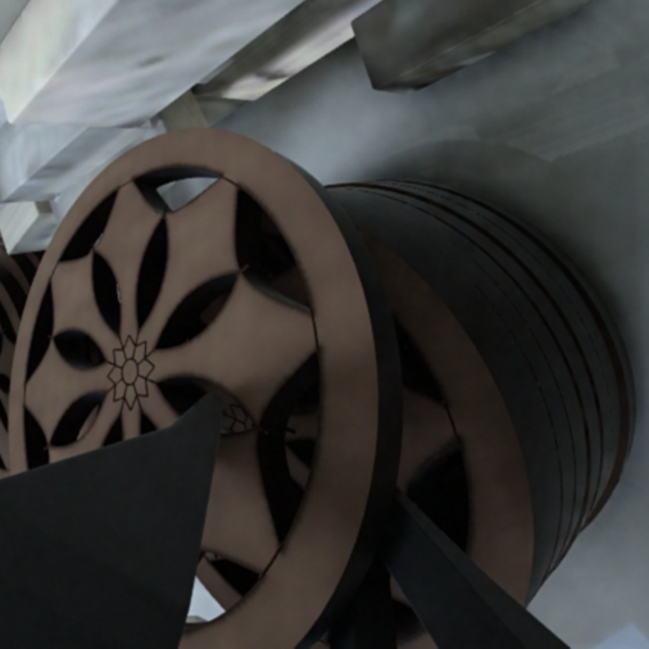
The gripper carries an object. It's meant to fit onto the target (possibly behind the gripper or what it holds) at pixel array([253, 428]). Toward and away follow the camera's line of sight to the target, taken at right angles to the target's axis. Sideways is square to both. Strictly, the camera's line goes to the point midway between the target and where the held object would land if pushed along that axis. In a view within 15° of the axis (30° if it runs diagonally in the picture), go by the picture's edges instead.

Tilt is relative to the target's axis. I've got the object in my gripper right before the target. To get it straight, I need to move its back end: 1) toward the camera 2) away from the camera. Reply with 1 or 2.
2
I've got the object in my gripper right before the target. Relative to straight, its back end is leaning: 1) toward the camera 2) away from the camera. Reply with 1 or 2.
1
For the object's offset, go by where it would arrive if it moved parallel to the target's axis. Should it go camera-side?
Yes.
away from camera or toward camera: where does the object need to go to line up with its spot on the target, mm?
toward camera, 2.2 mm
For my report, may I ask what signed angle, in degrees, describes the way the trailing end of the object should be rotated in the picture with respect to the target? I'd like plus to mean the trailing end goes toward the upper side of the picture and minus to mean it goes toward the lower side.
-16°
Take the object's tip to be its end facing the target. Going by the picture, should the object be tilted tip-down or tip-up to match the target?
tip-up
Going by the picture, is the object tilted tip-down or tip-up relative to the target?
tip-down
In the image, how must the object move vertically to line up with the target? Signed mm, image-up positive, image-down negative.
-23.4 mm
